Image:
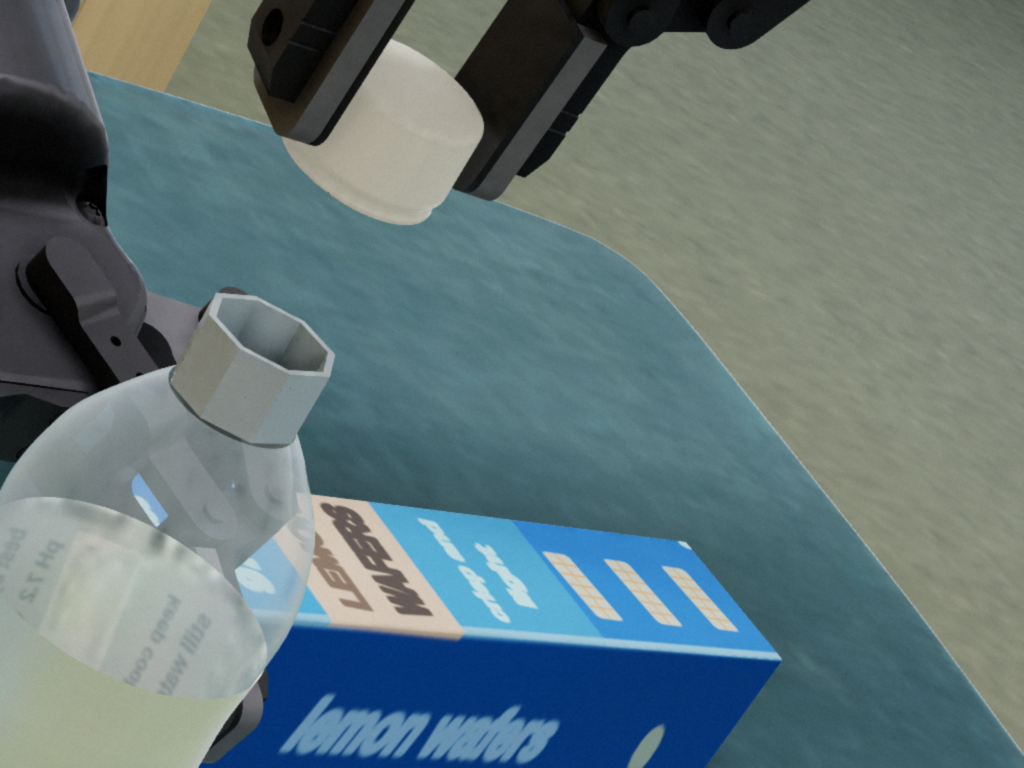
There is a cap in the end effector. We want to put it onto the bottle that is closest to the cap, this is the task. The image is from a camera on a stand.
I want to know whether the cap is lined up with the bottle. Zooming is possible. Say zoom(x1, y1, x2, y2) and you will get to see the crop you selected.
zoom(20, 0, 570, 550)
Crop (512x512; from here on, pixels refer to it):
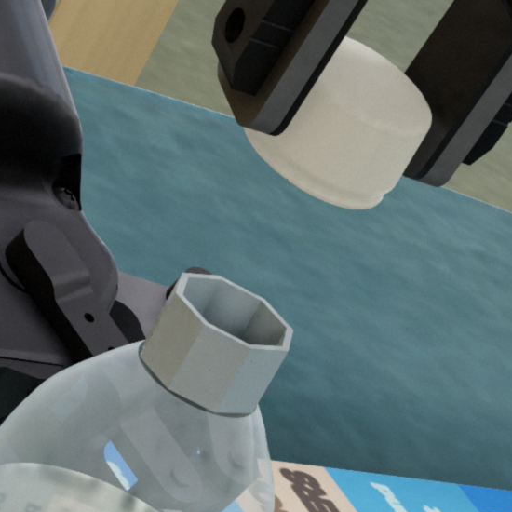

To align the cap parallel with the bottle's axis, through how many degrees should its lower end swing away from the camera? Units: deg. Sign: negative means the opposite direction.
-4

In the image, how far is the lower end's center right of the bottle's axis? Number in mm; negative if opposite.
-1.6

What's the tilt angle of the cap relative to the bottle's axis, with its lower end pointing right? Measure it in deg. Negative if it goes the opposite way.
-4

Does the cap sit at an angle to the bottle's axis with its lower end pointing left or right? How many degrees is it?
4° left

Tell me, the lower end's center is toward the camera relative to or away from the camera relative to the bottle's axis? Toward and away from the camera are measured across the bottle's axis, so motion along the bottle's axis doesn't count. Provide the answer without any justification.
away

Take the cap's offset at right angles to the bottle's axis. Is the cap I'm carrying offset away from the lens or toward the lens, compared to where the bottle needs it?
It's offset away from the lens.

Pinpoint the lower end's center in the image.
x=312, y=157

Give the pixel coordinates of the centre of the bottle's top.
x=235, y=311

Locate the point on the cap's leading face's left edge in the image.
x=244, y=112

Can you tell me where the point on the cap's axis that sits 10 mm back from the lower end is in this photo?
x=339, y=115

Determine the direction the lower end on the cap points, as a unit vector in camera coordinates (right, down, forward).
[-0.52, 0.73, 0.44]

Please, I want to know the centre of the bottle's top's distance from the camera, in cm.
53.8 cm

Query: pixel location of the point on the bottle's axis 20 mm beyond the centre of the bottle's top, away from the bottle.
x=283, y=225

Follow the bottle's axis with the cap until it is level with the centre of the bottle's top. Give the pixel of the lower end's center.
x=230, y=303

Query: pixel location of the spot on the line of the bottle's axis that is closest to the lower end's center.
x=318, y=164
